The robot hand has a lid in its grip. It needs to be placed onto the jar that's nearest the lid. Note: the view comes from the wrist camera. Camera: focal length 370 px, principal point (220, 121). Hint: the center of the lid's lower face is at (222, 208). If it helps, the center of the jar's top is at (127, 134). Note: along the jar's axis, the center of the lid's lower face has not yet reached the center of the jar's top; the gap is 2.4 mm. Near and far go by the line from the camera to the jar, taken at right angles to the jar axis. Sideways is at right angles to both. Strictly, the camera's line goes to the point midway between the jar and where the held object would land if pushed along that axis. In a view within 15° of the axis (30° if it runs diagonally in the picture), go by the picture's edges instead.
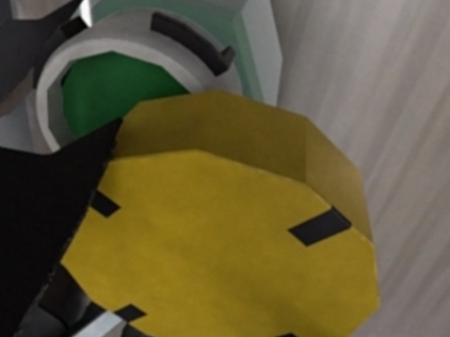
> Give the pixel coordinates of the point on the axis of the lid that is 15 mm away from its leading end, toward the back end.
(208, 265)

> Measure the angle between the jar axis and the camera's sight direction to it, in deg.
42°

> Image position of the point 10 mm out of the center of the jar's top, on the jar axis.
(107, 162)

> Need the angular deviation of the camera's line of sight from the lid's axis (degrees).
49°

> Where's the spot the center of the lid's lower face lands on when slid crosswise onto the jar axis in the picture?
(123, 140)

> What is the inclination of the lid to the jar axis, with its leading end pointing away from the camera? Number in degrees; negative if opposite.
-3

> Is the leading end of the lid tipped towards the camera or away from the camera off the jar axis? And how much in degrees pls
Towards, 3°

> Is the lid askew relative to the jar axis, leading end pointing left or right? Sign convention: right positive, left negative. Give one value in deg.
-1

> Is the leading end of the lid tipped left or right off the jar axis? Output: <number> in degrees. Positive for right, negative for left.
-1

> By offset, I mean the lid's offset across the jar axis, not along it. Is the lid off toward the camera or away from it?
away

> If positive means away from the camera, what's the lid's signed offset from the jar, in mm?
+6 mm
